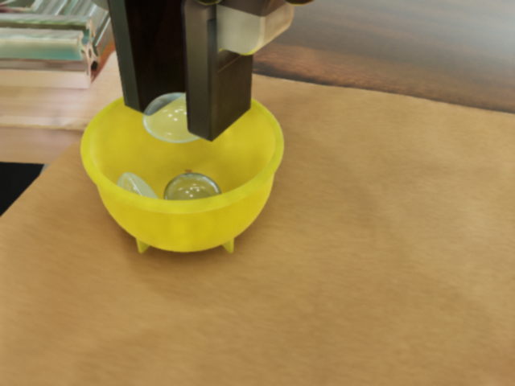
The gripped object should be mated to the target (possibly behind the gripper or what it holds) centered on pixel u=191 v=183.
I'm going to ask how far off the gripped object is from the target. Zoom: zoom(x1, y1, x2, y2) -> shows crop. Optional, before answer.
zoom(100, 80, 250, 230)
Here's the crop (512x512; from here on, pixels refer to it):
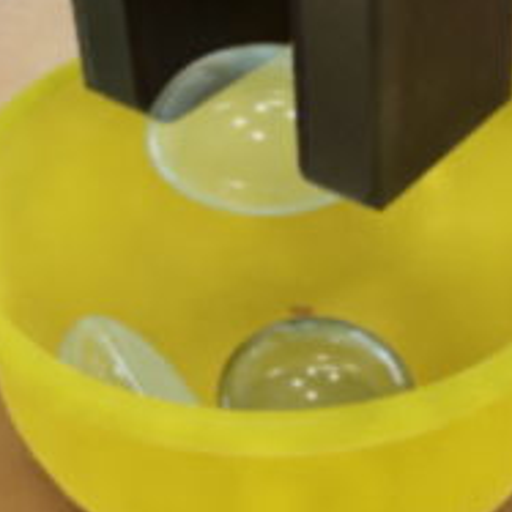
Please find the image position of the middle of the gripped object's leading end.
(269, 156)
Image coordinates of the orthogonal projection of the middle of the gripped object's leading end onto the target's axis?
(299, 141)
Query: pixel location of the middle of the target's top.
(313, 353)
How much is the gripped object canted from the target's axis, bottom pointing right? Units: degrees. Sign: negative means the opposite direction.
-0.2
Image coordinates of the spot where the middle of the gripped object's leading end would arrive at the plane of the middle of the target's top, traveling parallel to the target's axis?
(287, 368)
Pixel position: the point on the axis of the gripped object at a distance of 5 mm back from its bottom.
(266, 107)
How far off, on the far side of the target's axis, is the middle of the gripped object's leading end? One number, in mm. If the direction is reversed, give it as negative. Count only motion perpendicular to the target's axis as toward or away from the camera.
-2.0
